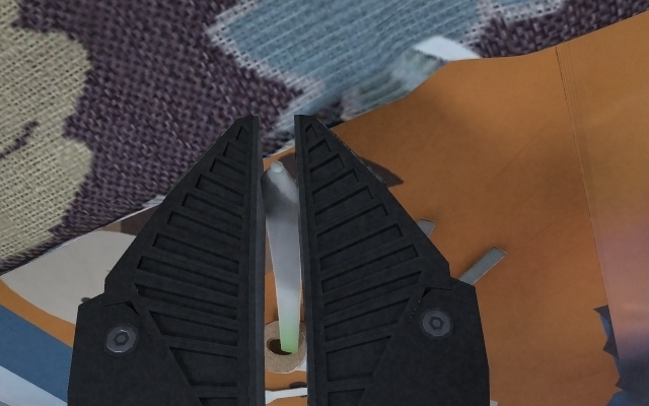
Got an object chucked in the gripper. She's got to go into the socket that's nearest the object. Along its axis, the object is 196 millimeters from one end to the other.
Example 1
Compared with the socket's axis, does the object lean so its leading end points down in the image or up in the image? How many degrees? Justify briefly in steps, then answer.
Leading end at x=289, y=349
50 mm back along its center line: x=288, y=328
If it were straight, that would be at x=282, y=345
The difference has a component of 16.8 px up in the image
At about 2.44 px/mm, that's 16.8 / 2.44 = 6.9 mm
Its back end leans asin(6.9 / 50) = 8° that way, so its leading end points down in the image
Answer: 8 degrees down
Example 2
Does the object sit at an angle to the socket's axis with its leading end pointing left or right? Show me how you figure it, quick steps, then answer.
Leading end at x=289, y=349
50 mm back along its center line: x=288, y=328
If it were straight, that would be at x=282, y=345
The difference has a component of 5.2 px right
At about 2.38 px/mm, that's 5.2 / 2.38 = 2.2 mm
Its back end leans asin(2.2 / 50) = 3° that way, so its leading end points left
Answer: Left
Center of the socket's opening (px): x=280, y=346
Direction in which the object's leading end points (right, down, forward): [-0.04, 0.41, 0.91]
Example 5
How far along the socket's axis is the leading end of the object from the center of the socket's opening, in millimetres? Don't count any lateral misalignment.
Hard to tell from nearly end-on: probably 0 to 15 mm. A look from the side would help.
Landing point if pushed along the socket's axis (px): x=289, y=350
